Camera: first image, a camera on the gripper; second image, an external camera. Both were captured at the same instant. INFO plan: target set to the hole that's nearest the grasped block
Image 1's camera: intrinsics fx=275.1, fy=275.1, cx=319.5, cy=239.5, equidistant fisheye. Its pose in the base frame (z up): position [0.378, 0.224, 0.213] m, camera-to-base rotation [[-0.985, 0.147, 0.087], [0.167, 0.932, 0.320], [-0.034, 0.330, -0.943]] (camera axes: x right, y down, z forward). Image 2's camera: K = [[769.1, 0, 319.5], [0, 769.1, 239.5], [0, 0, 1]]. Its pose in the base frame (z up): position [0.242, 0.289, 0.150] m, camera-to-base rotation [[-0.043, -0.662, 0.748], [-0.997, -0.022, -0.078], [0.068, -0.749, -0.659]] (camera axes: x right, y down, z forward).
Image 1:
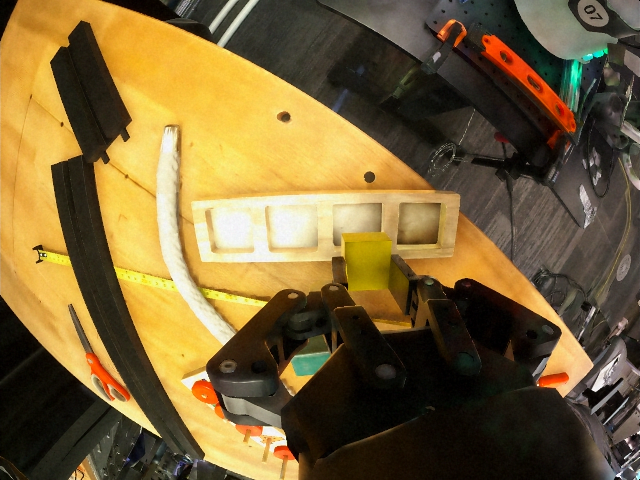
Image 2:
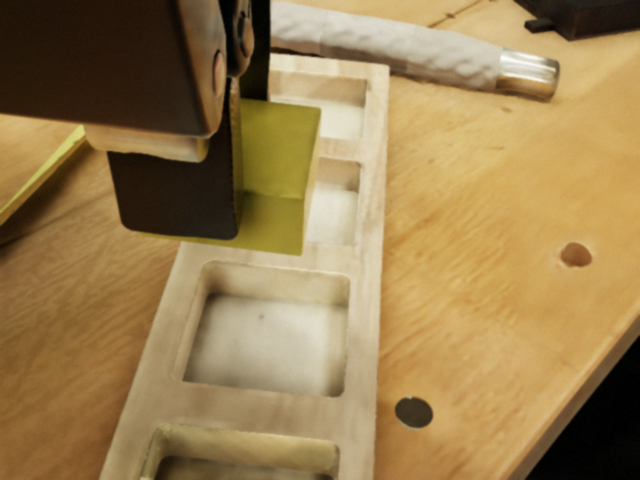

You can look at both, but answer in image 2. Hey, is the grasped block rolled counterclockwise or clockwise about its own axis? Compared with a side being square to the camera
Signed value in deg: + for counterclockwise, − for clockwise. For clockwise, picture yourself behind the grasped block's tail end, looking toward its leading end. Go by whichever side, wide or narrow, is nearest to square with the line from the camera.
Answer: -11

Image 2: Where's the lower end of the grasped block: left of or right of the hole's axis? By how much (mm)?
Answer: 7.9 mm left

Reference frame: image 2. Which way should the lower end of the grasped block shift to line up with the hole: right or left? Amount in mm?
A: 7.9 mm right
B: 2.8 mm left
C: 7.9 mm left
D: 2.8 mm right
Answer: A

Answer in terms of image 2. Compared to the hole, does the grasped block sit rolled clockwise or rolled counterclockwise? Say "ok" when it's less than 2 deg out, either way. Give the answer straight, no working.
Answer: ok

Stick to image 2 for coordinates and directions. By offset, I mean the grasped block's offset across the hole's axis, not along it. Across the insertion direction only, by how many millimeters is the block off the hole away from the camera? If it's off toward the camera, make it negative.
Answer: +1.7 mm

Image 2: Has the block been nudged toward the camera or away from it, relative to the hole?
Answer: Away from it

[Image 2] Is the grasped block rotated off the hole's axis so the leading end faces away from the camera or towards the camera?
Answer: away

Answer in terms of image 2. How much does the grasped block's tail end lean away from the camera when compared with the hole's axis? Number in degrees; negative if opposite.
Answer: -4
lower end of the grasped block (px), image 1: [362, 256]
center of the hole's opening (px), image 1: [358, 227]
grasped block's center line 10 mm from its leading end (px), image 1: [365, 262]
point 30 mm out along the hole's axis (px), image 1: [362, 241]
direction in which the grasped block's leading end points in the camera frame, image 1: [-0.04, -0.32, 0.95]
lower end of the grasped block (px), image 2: [233, 199]
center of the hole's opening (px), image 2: [267, 323]
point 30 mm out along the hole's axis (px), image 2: [271, 227]
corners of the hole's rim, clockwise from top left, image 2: [204, 259], [352, 275], [343, 399], [168, 380]
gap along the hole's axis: 36.1 mm
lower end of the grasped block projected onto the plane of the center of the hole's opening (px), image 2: [234, 318]
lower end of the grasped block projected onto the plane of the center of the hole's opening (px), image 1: [357, 238]

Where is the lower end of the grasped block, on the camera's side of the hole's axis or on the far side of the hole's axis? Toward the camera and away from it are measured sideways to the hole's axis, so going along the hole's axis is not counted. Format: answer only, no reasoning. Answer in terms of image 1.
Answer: far side

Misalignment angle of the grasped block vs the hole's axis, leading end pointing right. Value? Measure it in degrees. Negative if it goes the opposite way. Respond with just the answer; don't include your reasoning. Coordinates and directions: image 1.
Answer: -4

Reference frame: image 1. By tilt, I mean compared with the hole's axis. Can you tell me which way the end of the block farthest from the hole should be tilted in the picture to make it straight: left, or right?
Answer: Left

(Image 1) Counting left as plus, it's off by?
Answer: 2.8 mm
